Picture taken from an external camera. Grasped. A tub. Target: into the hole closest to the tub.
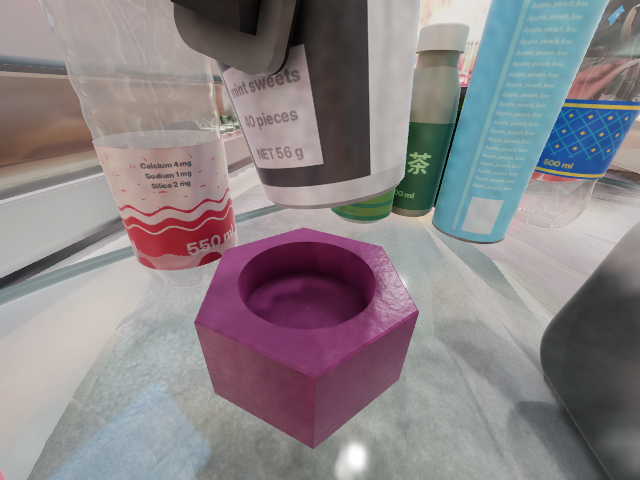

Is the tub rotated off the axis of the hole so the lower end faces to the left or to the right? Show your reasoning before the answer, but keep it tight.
Lower end at [333, 185]
50 mm back along its center line: [310, 23]
If it were straight, that would be at [343, 17]
The difference has a component of 32.8 px to the left
At about 3.39 px/mm, that's 32.8 / 3.39 = 9.7 mm
Its top leans asin(9.7 / 50) = 11° that way, so its lower end points to the right
Answer: right
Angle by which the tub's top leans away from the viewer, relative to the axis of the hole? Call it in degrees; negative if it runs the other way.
3
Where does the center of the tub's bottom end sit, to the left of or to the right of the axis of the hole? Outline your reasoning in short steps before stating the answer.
Lower end at [333, 185], hole at [307, 275]
Gap along the axis ≈ 41.7 mm
Pushed straight in, it lands at [328, 272]
Its miss has a component of 20.7 px to the right
Scale that way ≈ 2.18 px/mm
Offset = 20.7 / 2.18 = 9.5 mm
Answer: right
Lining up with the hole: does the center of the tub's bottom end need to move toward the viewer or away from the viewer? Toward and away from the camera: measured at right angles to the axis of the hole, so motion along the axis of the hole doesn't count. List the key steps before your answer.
Lower end at [333, 185], hole at [307, 275]
Gap along the axis ≈ 41.7 mm
Pushed straight in, it lands at [328, 272]
Its miss has a component of 3.7 px away from the viewer
Scale that way ≈ 1.33 px/mm
Offset = 3.7 / 1.33 = 2.8 mm
Answer: toward
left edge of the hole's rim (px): [240, 273]
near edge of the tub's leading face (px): [335, 207]
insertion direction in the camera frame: [-0.03, 0.87, 0.50]
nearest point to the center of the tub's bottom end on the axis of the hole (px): [308, 187]
